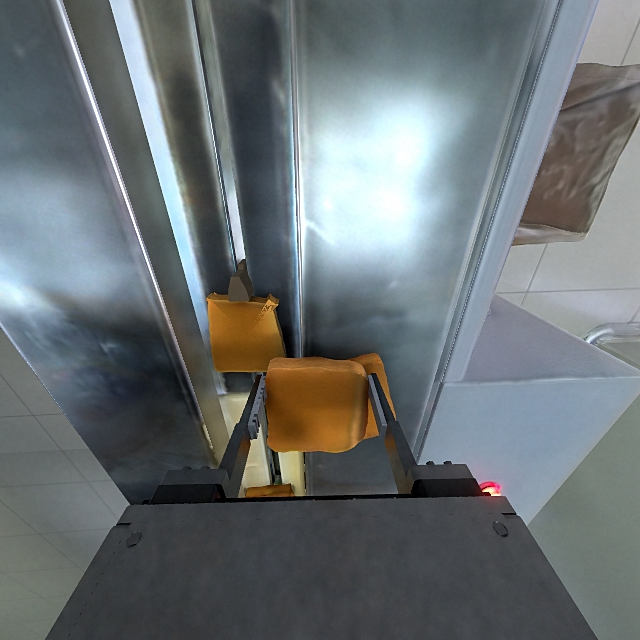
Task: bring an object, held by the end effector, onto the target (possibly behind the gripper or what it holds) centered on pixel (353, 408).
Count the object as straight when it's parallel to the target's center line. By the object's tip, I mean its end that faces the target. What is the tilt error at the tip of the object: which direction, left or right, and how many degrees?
Right, 2°
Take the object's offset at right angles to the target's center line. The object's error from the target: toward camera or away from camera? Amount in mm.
Toward camera, 19.4 mm.
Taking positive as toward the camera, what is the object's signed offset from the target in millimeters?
+19.4 mm
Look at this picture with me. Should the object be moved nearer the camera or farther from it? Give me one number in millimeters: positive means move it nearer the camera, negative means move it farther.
-19.4 mm
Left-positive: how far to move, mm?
-29.2 mm
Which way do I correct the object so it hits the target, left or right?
right
